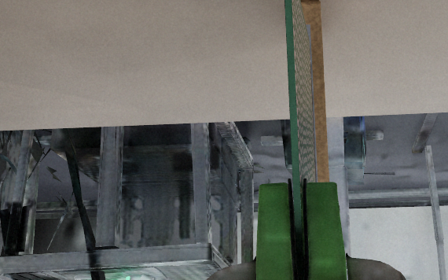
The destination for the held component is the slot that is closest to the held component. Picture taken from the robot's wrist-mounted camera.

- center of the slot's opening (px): [309, 149]
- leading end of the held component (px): [311, 139]
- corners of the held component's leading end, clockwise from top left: [305, 39], [309, 39], [318, 238], [314, 238]
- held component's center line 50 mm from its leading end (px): [306, 137]
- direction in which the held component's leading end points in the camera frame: [0.07, -0.02, 1.00]
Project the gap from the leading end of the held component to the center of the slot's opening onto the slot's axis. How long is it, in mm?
Unclear when looking along the axis: about 0 to 21 mm. A side view would settle it.
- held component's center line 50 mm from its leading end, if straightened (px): [309, 130]
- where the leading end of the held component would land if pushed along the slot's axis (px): [311, 139]
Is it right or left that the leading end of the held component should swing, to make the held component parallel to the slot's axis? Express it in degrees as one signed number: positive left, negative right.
+1
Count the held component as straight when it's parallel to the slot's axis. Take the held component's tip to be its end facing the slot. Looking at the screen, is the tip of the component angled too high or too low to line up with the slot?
Too high
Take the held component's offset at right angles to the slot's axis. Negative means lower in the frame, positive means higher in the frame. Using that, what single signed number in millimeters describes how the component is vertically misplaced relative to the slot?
+3.8 mm
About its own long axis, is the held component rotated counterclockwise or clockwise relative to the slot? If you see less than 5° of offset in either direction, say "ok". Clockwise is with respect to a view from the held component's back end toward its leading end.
ok
